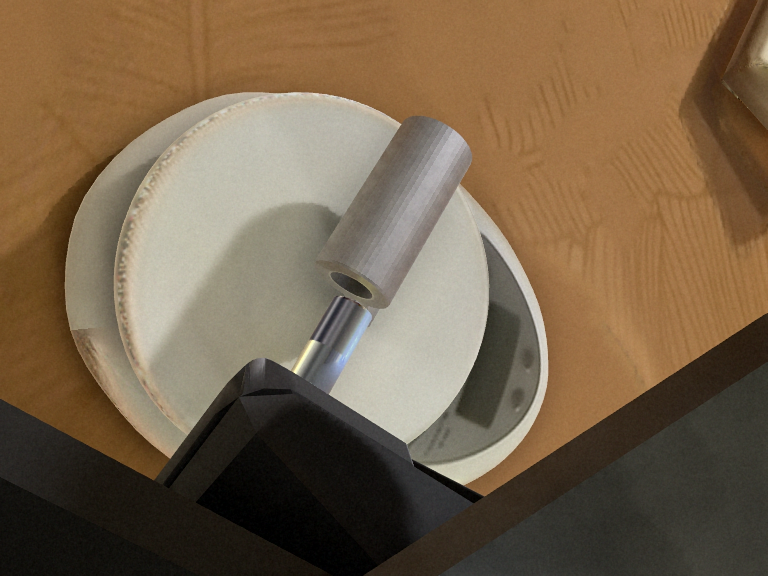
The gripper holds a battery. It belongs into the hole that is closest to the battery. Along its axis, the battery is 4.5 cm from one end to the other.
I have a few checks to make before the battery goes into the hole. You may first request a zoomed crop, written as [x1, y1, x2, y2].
[260, 200, 460, 400]
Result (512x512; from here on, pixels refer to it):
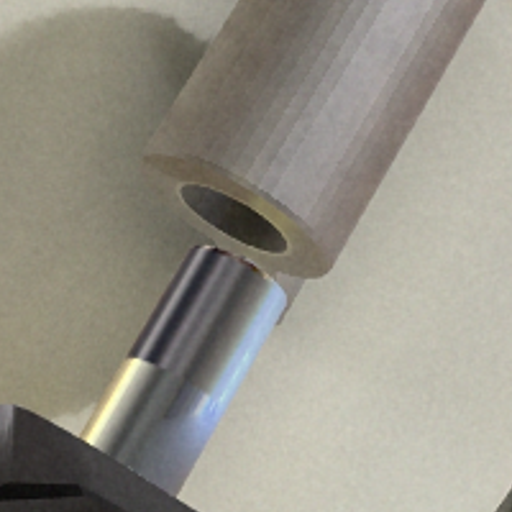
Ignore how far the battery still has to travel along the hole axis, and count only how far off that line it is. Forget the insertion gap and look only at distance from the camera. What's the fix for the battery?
Move it away from the camera.
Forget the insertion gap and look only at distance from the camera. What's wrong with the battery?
Too close to the camera.
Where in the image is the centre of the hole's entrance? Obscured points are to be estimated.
[232, 218]
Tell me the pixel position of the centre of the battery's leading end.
[244, 262]
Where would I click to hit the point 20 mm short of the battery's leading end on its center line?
[130, 458]
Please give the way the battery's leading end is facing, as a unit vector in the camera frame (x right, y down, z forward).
[0.47, -0.83, 0.31]
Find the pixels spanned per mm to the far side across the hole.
3.0
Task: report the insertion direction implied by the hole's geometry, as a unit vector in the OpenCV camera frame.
[0.48, -0.82, 0.30]
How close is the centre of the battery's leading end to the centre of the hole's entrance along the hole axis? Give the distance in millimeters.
5.4 mm
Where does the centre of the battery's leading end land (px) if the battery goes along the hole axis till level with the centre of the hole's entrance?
[273, 212]
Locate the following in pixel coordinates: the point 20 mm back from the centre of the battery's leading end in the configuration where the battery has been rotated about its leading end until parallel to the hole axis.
[128, 456]
